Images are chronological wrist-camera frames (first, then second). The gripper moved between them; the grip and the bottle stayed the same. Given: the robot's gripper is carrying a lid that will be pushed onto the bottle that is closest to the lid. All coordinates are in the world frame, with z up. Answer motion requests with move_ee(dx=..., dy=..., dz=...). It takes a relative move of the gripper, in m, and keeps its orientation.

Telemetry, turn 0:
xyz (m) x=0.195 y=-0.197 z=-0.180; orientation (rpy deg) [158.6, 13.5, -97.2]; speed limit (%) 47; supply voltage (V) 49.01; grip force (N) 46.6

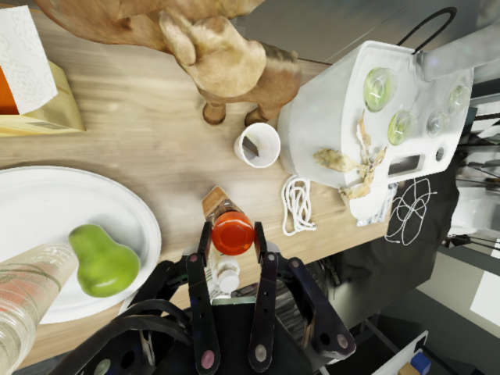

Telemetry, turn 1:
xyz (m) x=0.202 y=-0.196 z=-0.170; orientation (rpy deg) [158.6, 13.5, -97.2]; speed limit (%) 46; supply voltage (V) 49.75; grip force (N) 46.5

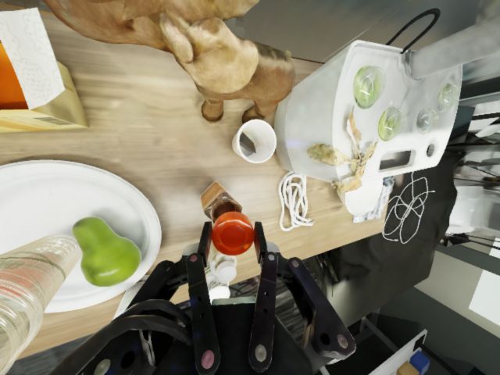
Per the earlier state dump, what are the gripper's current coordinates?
x=0.202 y=-0.196 z=-0.170
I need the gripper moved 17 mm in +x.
move_ee(dx=0.017, dy=0.000, dz=0.000)
